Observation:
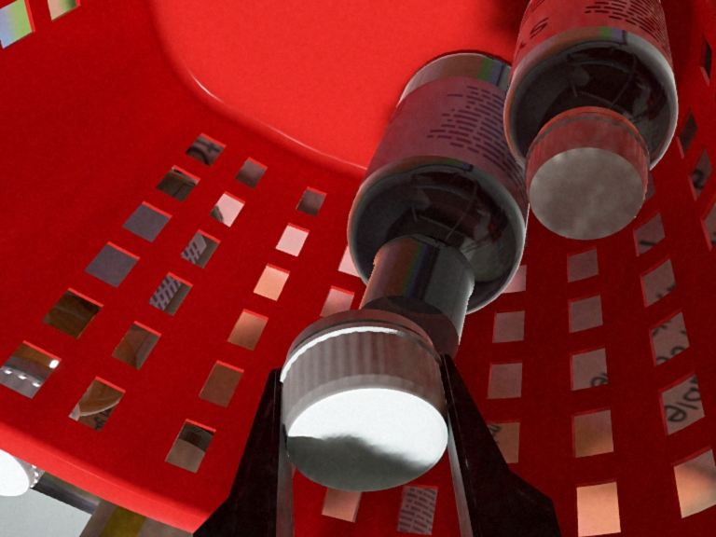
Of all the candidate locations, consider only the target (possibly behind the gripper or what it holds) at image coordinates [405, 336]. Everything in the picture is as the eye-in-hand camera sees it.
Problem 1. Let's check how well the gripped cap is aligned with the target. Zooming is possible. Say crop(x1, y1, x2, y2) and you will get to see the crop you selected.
crop(220, 260, 490, 530)
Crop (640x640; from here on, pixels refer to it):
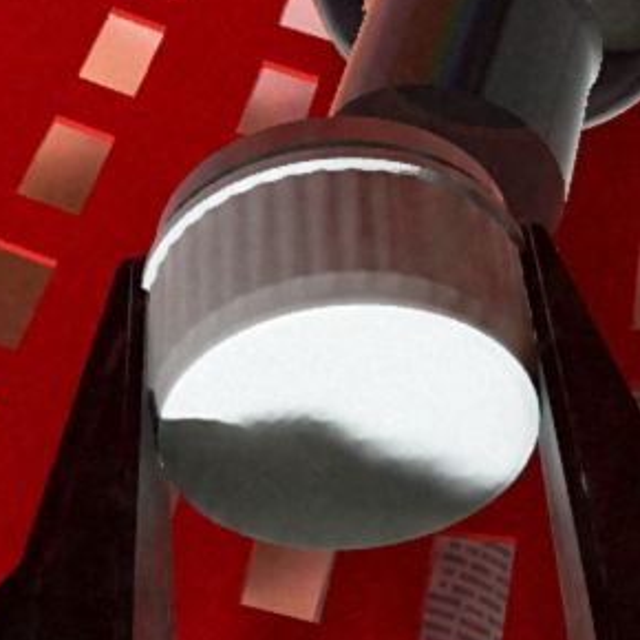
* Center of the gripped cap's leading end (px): [333, 246]
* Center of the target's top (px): [438, 181]
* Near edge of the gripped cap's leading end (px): [367, 112]
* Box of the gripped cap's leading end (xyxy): [154, 112, 512, 365]
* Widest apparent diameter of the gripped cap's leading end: 359 px
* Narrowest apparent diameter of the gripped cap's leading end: 252 px
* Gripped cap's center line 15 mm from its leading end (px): [346, 394]
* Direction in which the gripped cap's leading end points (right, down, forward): [-0.06, -0.62, 0.78]
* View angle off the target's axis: 46°
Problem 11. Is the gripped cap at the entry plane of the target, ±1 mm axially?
No
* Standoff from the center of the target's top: 12.2 mm
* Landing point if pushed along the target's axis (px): [368, 144]
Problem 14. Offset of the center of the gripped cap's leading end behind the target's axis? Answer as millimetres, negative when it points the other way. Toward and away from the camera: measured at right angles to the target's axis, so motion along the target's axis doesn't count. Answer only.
-1.8
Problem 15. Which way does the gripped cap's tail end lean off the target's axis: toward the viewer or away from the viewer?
Toward
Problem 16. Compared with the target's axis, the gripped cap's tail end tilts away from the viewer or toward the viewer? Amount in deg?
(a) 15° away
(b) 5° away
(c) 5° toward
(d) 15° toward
c
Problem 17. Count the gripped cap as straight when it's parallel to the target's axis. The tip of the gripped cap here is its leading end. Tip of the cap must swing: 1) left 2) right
2
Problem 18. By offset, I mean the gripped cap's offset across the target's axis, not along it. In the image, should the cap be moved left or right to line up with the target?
Right
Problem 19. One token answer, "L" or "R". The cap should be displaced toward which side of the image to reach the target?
R
